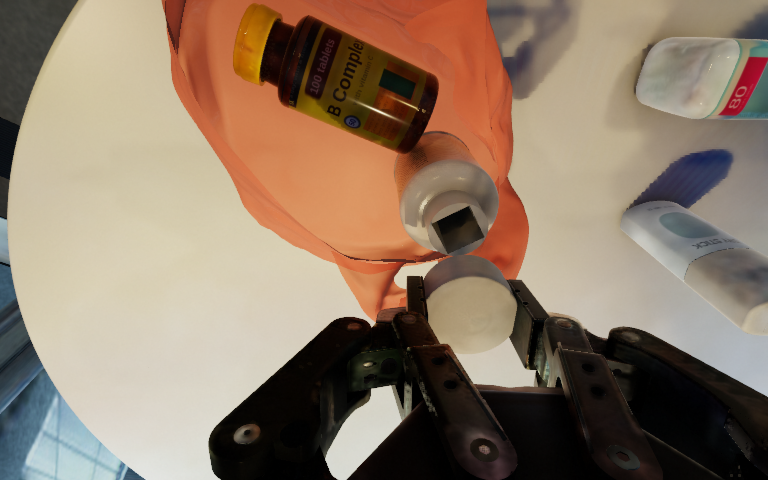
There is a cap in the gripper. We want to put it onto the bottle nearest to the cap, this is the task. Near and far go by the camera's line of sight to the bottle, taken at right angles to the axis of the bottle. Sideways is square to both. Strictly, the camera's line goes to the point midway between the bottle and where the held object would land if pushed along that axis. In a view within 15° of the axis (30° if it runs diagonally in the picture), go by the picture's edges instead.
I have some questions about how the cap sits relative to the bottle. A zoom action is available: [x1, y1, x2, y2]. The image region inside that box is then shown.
[370, 180, 580, 390]
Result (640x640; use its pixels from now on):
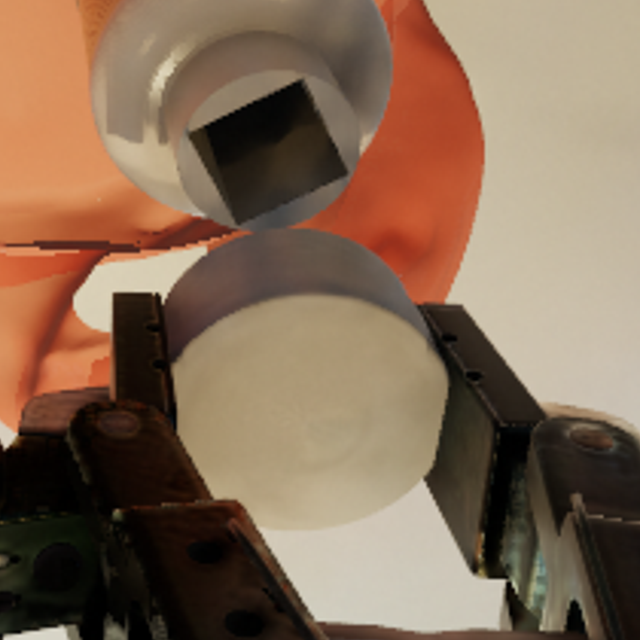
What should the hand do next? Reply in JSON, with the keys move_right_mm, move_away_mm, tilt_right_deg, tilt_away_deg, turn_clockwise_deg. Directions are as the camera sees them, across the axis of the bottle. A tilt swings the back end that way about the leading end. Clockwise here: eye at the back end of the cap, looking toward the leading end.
{"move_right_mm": 8.4, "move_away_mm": -10.6, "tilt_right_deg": 3, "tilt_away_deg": 7, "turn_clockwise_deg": 0}
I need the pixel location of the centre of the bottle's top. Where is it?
(269, 154)
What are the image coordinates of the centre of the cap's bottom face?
(283, 341)
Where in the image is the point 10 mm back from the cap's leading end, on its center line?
(293, 380)
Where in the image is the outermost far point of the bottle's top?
(295, 225)
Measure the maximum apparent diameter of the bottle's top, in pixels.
188
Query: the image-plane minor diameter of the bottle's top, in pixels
155
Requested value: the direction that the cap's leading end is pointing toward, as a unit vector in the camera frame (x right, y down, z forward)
[0.05, -0.43, 0.90]
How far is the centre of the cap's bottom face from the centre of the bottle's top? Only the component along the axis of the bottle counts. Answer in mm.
34 mm
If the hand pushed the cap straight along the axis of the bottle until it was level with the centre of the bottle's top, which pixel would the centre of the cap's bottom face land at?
(241, 220)
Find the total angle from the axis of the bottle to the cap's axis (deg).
7
